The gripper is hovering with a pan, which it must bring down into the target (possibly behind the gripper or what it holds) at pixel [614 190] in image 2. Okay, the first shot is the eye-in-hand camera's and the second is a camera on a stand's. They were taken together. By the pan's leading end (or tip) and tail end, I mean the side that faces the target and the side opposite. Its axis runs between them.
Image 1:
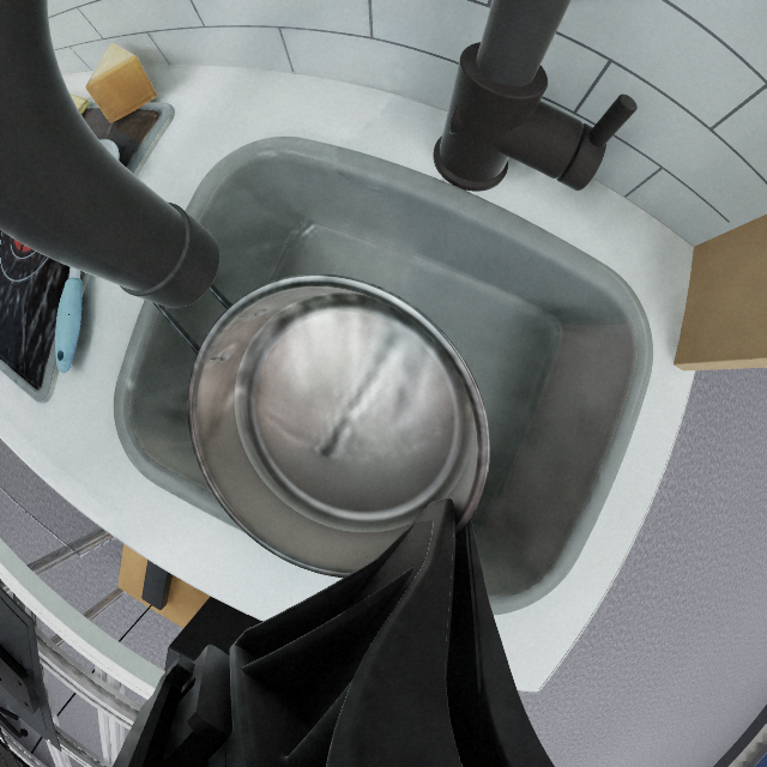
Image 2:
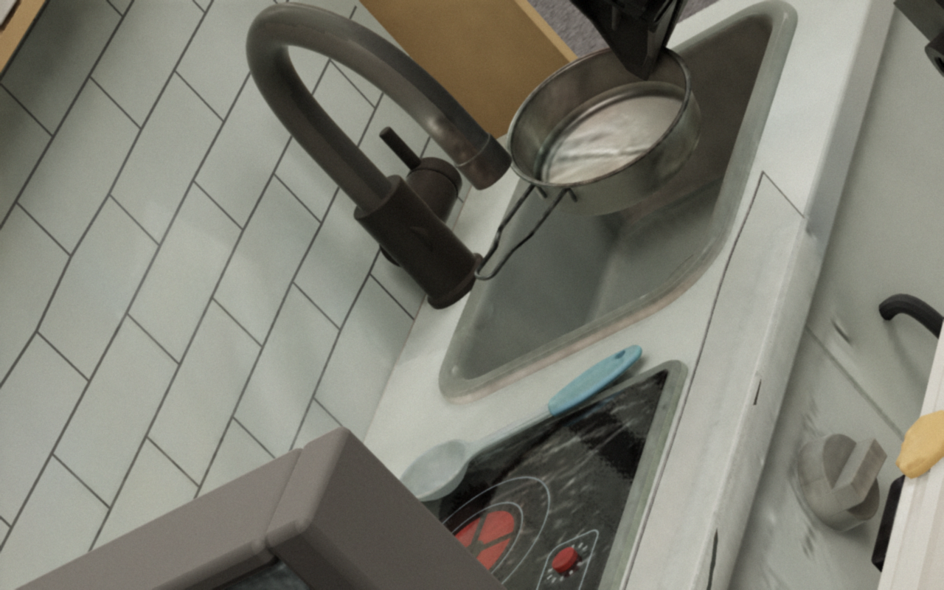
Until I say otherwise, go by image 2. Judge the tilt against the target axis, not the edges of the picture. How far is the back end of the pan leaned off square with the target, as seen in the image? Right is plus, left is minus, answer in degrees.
10°
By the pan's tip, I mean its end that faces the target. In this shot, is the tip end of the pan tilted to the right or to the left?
It's tilted to the left.
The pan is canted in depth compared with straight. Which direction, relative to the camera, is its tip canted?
Away from the camera
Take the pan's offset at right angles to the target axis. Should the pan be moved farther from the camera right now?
Yes
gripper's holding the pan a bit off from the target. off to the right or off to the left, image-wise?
to the right
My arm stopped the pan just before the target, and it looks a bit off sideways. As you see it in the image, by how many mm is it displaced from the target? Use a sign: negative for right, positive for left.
-14.2 mm
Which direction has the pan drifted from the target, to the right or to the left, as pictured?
It has drifted to the right.
